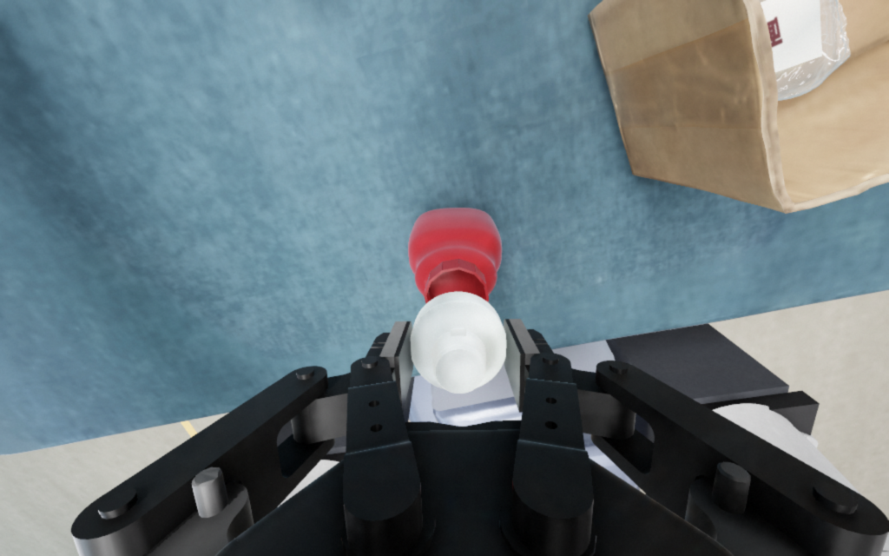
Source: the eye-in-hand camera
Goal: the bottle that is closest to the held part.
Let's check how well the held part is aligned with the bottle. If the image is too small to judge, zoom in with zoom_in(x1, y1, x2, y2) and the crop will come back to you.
zoom_in(320, 230, 570, 480)
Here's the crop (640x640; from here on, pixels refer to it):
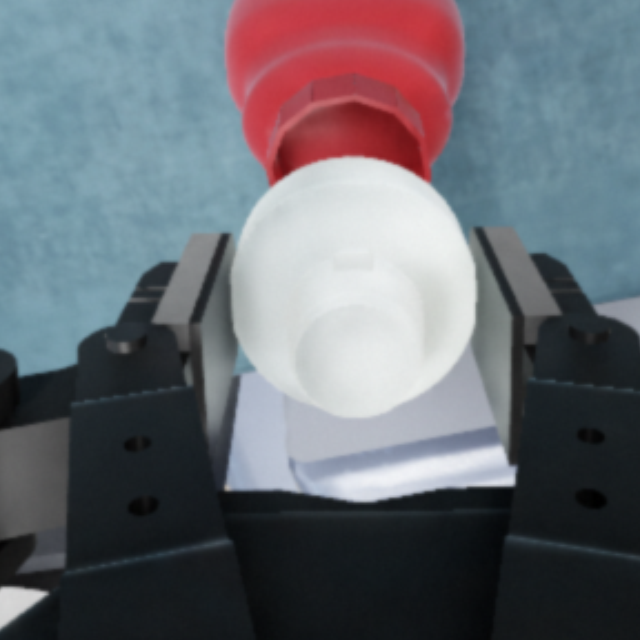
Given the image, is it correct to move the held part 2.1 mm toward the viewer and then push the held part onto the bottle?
Not yet. Tilt the held part's rear end 10° away from the viewer, pivoting on its leading end. Then make that move, and slide it straight on.
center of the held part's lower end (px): (351, 266)
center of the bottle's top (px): (348, 172)
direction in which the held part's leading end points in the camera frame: [0.02, -0.23, 0.97]
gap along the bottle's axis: 34.2 mm
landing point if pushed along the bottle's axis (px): (348, 180)
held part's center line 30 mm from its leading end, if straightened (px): (355, 375)
